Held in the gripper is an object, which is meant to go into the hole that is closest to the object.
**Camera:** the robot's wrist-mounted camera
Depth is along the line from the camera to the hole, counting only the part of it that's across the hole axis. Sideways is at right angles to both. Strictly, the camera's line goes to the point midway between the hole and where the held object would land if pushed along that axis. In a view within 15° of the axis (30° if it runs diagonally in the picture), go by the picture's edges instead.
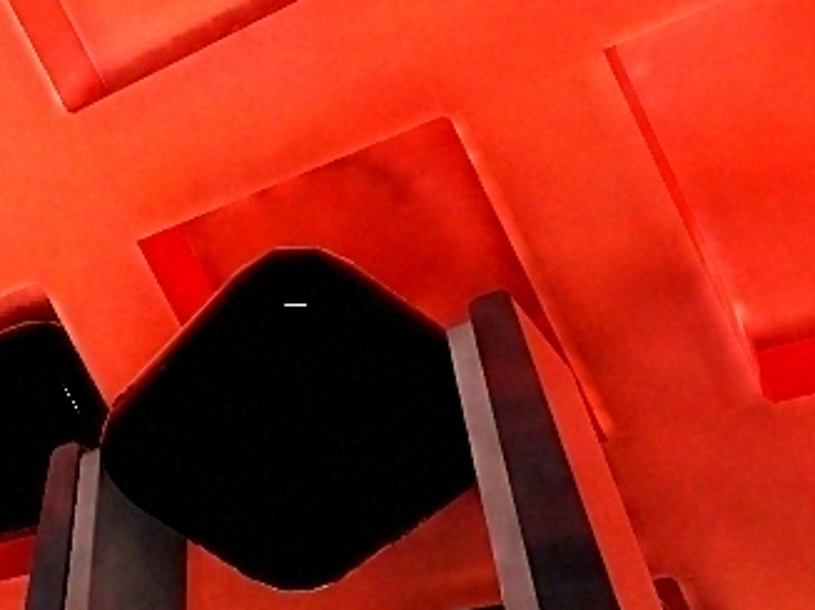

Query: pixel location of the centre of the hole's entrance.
[356, 334]

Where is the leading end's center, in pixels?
[301, 399]

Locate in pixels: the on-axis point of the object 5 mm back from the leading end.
[295, 432]

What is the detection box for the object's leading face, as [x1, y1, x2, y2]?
[124, 239, 496, 532]

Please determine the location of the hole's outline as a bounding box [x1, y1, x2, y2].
[134, 111, 609, 517]

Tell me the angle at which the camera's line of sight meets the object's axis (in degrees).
45°

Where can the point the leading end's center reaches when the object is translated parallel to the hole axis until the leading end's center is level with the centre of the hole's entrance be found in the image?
[345, 315]

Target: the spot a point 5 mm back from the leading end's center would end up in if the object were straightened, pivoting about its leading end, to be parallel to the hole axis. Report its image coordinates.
[288, 424]

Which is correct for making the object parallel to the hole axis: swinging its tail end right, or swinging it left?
Left

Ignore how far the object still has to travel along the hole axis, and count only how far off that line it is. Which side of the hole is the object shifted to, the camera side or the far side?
The camera side, 1.8 mm.

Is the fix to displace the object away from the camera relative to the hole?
Yes

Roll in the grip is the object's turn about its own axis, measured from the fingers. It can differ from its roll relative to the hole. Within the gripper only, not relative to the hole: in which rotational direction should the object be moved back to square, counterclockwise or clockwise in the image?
Clockwise

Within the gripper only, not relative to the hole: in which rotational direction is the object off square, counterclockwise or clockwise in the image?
Counterclockwise

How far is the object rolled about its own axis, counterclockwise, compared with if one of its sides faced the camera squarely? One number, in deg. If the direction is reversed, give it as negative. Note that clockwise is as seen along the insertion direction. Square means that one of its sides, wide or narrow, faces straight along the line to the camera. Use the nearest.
-29

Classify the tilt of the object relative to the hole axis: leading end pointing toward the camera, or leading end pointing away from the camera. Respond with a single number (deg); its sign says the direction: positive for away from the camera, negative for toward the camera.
-7

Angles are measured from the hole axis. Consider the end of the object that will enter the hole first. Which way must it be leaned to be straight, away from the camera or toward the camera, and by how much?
Away from the camera, 7°

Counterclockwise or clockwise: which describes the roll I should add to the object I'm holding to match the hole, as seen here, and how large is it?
Clockwise, 23°.
